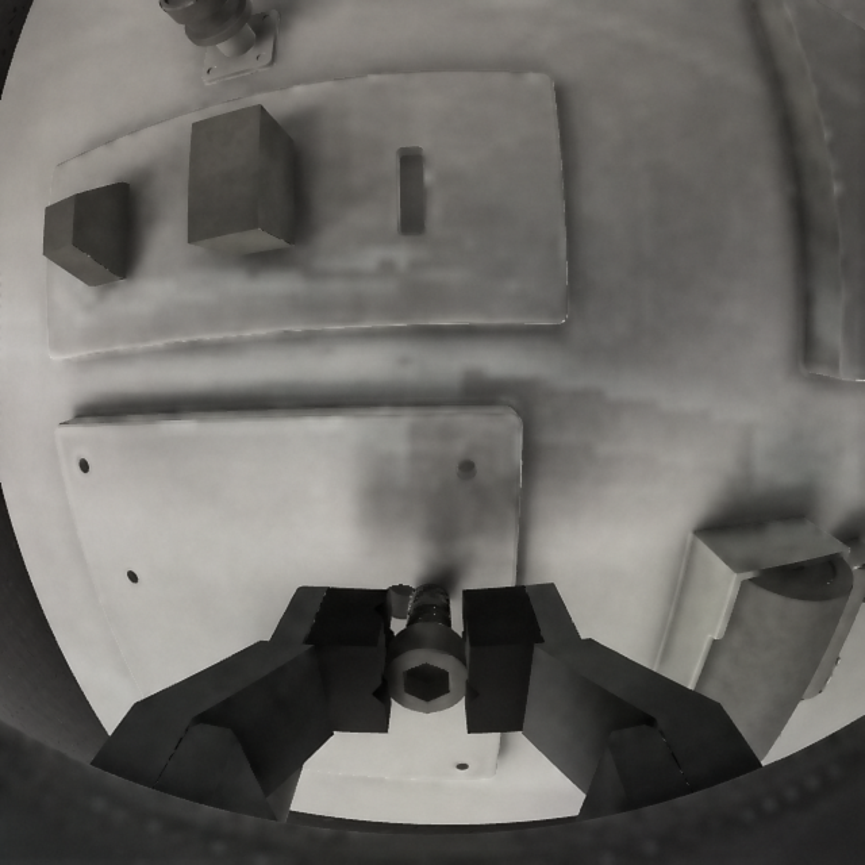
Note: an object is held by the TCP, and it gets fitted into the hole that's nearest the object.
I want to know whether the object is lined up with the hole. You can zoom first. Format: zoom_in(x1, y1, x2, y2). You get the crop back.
zoom_in(320, 480, 550, 710)
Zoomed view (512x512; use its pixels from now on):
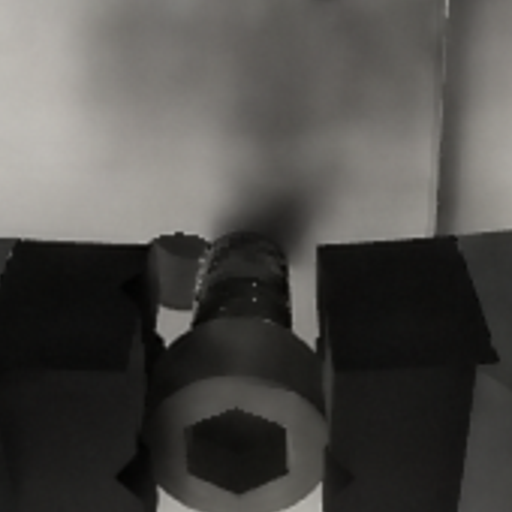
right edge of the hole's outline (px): (230, 279)
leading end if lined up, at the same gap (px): (181, 278)
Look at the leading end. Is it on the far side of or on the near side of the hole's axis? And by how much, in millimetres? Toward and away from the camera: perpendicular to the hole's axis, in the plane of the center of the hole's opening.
near side, 2.1 mm
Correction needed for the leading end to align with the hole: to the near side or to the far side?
far side
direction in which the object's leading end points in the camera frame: [0.01, -0.09, 1.00]
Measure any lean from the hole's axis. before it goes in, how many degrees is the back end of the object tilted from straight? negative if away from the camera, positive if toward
+8.5°
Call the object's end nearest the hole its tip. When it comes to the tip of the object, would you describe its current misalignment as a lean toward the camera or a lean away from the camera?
Away
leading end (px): (243, 268)
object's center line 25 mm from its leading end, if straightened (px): (229, 462)
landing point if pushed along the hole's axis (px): (244, 263)
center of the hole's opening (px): (182, 273)
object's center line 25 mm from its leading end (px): (238, 424)
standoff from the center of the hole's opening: 0.8 mm
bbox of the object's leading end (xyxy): [198, 227, 289, 306]
